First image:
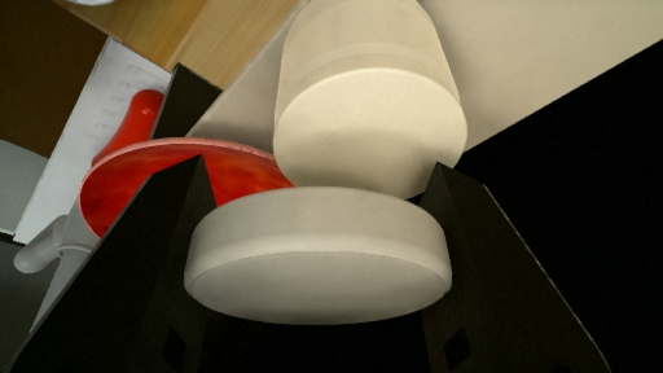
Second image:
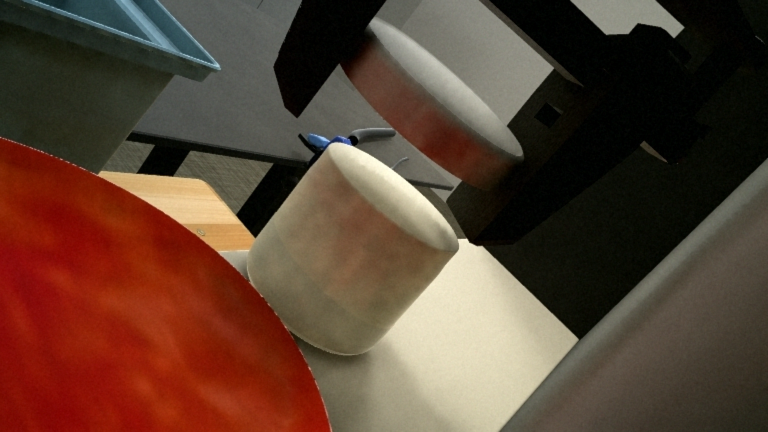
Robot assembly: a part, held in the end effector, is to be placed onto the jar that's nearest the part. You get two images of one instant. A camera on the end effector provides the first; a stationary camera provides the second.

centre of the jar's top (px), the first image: (368, 153)
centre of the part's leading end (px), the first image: (319, 250)
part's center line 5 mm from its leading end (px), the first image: (319, 277)
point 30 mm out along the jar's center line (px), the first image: (382, 294)
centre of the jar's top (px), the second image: (396, 194)
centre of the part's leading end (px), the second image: (419, 116)
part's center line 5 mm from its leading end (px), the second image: (435, 98)
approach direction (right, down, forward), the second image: [-0.61, 0.74, 0.28]
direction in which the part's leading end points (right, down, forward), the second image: [-0.63, 0.69, 0.36]
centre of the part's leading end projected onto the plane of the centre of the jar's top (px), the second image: (366, 183)
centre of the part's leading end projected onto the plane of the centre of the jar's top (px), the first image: (320, 173)
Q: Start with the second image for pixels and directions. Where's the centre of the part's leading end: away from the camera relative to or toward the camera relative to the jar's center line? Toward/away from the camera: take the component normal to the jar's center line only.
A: toward
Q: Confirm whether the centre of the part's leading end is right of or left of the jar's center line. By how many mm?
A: left, 7.0 mm
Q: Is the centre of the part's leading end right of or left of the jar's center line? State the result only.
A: left
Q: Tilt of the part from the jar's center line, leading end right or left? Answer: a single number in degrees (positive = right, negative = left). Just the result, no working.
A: -2
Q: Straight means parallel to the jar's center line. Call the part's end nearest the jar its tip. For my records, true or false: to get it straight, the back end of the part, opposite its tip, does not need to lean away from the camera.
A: False
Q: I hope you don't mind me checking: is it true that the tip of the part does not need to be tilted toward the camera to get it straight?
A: No
